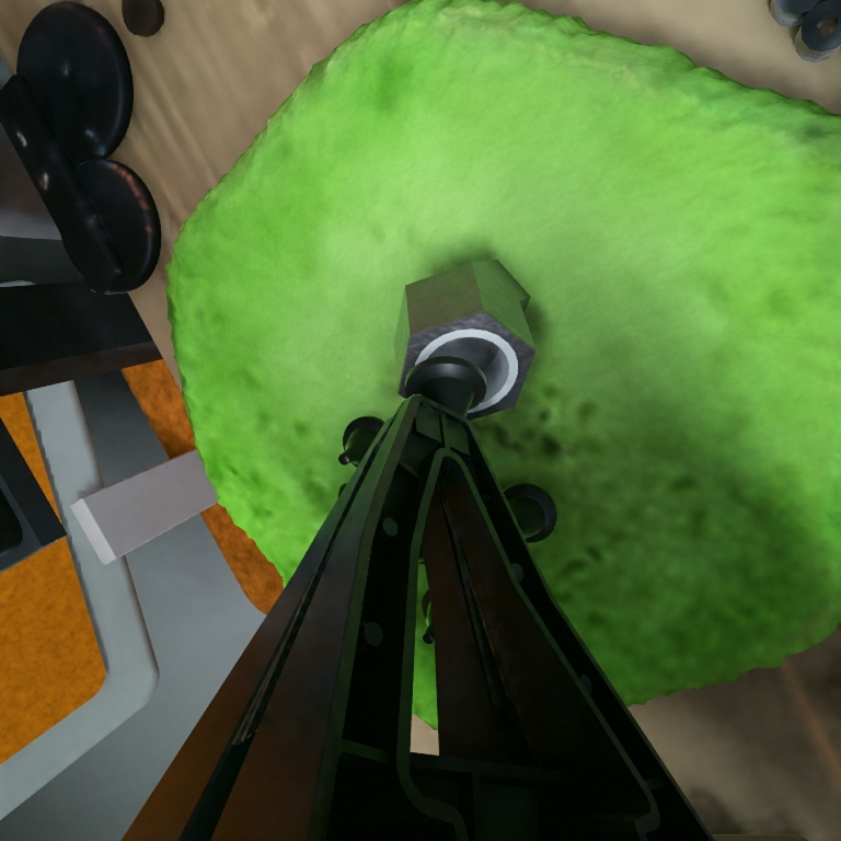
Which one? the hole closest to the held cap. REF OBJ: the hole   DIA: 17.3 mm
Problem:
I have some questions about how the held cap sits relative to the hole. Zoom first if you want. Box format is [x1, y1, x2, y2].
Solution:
[310, 240, 560, 490]
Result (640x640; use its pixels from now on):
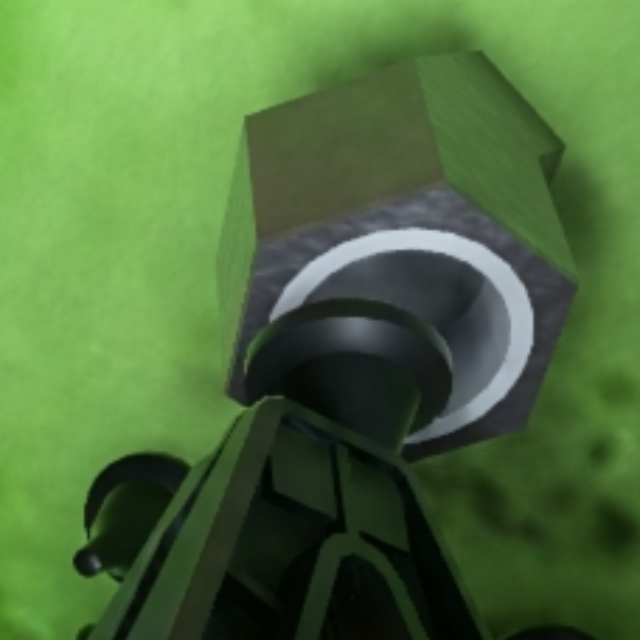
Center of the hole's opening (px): (399, 342)
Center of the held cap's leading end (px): (348, 358)
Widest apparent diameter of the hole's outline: 226 px
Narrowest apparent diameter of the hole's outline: 177 px
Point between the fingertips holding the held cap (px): (322, 481)
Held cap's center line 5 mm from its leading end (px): (348, 410)
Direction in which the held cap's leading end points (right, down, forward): [0.03, -0.81, 0.59]
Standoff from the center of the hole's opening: 2.0 mm
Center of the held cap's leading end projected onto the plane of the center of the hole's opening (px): (345, 342)
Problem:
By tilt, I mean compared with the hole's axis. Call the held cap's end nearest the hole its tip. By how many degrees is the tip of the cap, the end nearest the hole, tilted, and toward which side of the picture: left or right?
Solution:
7° to the right
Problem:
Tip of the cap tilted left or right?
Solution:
Right
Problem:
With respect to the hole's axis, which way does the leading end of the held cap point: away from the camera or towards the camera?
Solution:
Towards
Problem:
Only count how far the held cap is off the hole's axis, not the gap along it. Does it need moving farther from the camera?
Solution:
Yes.
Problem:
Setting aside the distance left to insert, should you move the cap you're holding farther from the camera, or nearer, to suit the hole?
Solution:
Farther
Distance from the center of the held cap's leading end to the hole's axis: 4.2 mm
